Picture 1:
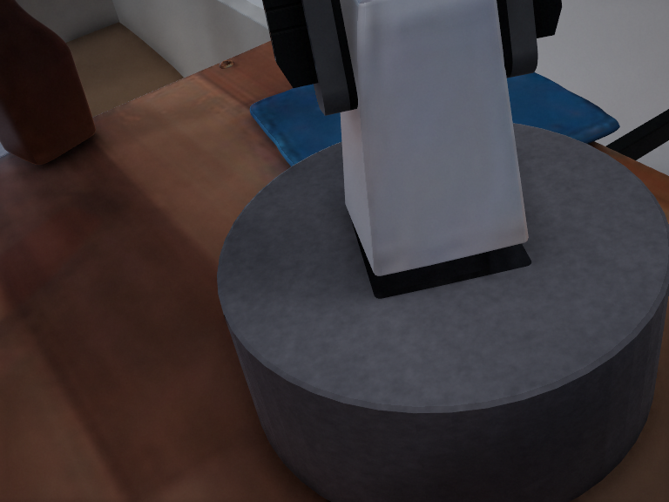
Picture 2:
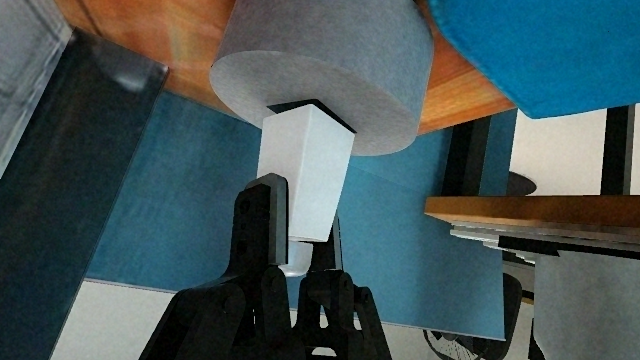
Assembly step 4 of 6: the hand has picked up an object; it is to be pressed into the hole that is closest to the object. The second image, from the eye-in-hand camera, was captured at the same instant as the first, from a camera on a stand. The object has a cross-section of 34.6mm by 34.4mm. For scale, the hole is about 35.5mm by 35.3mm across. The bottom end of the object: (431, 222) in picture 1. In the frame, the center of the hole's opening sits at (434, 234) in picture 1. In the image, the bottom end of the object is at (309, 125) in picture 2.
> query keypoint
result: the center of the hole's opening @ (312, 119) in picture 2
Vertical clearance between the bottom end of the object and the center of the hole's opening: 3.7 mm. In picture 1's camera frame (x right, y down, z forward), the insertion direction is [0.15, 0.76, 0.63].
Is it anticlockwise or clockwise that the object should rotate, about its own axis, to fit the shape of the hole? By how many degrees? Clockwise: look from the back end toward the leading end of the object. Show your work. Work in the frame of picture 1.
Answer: Across its leading end, its midline runs from (358, 239) to (502, 206)
Matched to the hole, that would run from (358, 237) to (503, 207)
So it's rolled about 2° anticlockwise
Final answer: 2° clockwise
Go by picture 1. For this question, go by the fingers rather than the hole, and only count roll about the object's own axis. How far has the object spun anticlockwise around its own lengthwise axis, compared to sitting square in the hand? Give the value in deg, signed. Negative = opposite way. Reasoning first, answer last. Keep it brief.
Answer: Across its leading end, its midline runs from (358, 239) to (502, 206)
Square in the fingers, that would run from (358, 238) to (503, 207)
So it's rolled about 2° anticlockwise
Final answer: 2
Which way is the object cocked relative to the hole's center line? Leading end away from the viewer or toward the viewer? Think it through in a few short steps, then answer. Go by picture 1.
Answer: Leading end at (431, 222)
30 mm back along its center line: (418, 101)
If it were straight, that would be at (419, 109)
The difference has a component of 8.6 px away from the viewer
At about 2.4 px/mm, that's 8.6 / 2.4 = 3.6 mm
Its back end leans asin(3.6 / 30) = 7° that way, so its leading end points toward the viewer
Final answer: toward
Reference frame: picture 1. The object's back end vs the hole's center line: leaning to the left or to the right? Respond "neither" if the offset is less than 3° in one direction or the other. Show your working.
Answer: Leading end at (431, 222)
30 mm back along its center line: (418, 101)
If it were straight, that would be at (419, 109)
The difference has a component of 0.6 px to the left
At about 4.82 px/mm, that's 0.6 / 4.82 = 0.1 mm
Its back end leans asin(0.1 / 30) = 0° that way
Final answer: neither
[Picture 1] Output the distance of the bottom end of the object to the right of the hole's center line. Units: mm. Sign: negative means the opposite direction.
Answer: -0.4
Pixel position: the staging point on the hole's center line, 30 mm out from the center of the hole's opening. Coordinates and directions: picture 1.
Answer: (423, 123)
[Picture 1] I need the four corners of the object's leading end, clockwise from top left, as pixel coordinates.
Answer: (344, 204), (478, 174), (530, 243), (375, 279)
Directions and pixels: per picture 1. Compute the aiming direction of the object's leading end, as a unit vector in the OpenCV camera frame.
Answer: [0.15, 0.83, 0.53]
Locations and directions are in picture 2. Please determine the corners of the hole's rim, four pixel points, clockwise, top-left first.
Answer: (264, 106), (316, 98), (358, 133), (309, 135)
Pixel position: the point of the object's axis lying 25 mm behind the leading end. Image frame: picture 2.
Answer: (301, 172)
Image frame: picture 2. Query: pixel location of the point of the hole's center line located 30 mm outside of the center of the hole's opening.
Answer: (296, 175)
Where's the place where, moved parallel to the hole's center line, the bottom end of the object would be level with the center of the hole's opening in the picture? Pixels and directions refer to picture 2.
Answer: (311, 119)
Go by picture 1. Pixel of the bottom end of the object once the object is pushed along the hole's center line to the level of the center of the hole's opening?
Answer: (432, 235)
